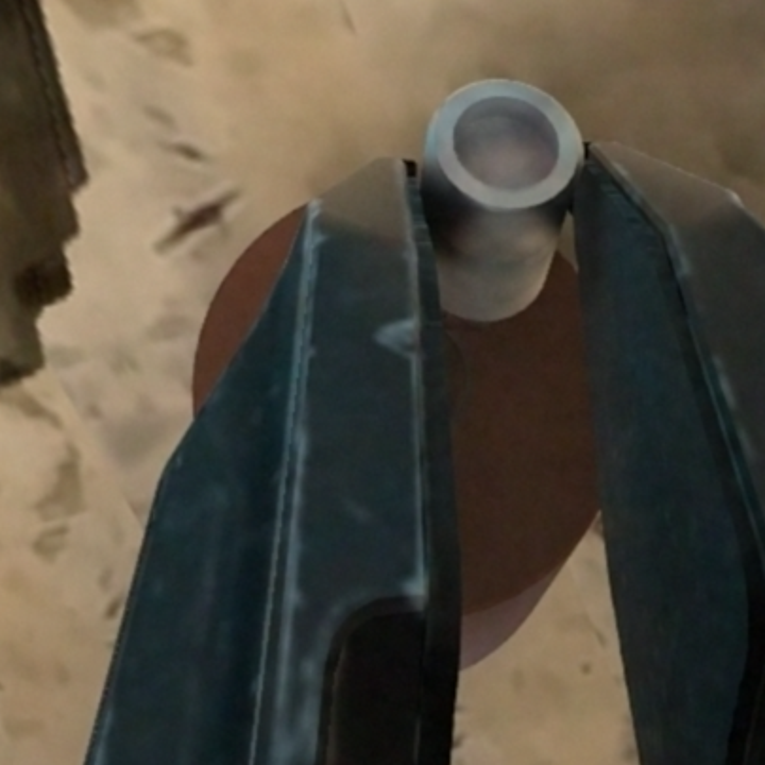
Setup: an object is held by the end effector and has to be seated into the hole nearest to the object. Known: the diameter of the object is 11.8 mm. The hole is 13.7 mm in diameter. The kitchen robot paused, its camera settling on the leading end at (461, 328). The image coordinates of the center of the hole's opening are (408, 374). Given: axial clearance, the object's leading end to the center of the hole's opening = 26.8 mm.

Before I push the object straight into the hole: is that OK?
No. Shift the object 4 mm left and 4 mm farther from the camera. Then slide it straight in.
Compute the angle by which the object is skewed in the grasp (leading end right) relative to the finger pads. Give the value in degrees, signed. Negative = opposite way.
-0.7
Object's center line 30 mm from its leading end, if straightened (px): (500, 179)
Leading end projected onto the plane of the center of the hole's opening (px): (437, 419)
